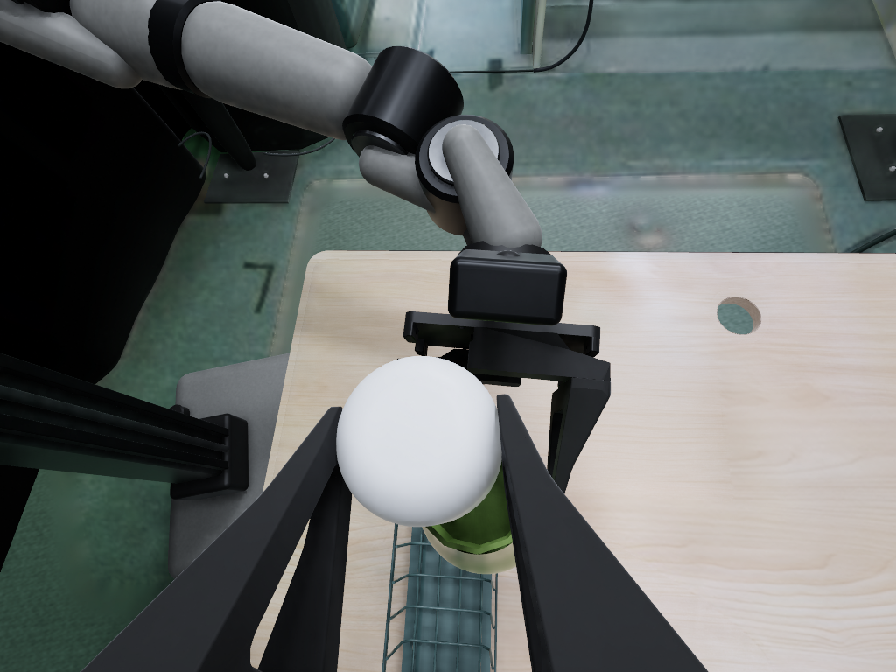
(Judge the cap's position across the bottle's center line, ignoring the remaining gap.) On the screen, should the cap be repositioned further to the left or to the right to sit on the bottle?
It should be repositioned further to the right.
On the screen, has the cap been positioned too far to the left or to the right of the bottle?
It has been positioned too far to the left.
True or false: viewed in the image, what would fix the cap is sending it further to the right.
True
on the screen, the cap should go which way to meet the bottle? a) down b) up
a
